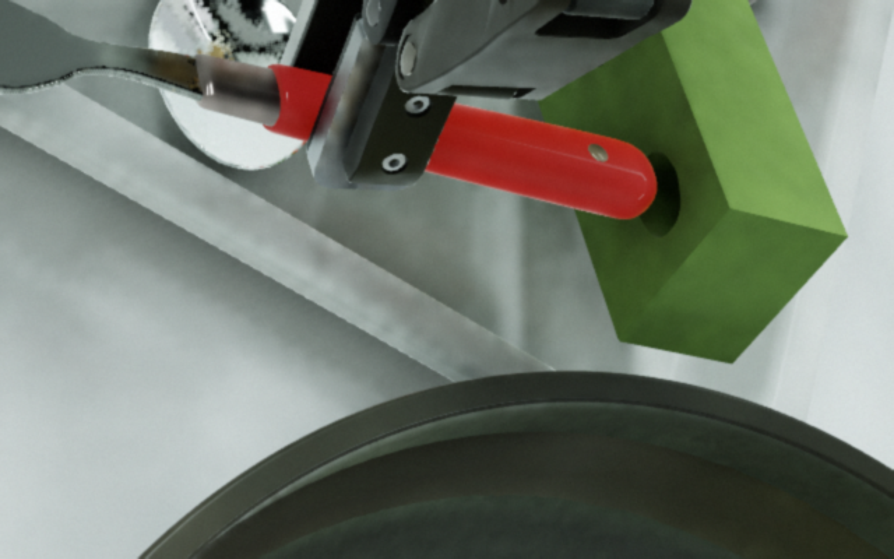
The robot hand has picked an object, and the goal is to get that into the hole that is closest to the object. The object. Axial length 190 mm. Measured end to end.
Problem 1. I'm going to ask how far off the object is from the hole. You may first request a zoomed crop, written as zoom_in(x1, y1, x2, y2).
zoom_in(400, 10, 750, 360)
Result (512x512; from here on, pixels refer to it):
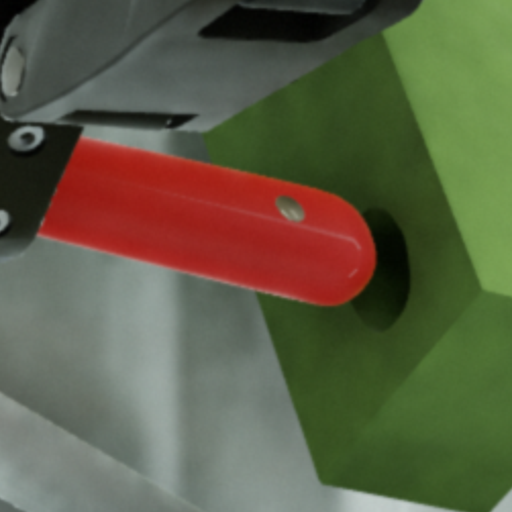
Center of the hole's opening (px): (377, 269)
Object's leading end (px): (366, 258)
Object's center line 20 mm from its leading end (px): (247, 229)
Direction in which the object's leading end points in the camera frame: [0.84, 0.17, 0.51]
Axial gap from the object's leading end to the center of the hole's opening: 3 mm
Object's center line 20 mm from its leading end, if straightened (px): (246, 229)
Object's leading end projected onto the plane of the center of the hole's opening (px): (385, 262)

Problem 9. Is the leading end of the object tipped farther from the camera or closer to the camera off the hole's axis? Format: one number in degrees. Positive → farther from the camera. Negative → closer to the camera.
0

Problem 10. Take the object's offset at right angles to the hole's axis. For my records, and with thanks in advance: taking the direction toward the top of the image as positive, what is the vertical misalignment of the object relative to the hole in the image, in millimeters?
+1 mm

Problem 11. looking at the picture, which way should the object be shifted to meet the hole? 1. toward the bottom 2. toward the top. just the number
1

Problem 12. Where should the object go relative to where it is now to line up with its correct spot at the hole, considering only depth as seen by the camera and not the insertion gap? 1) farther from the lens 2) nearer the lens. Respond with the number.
1

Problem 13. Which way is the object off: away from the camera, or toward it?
toward
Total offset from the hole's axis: 2 mm
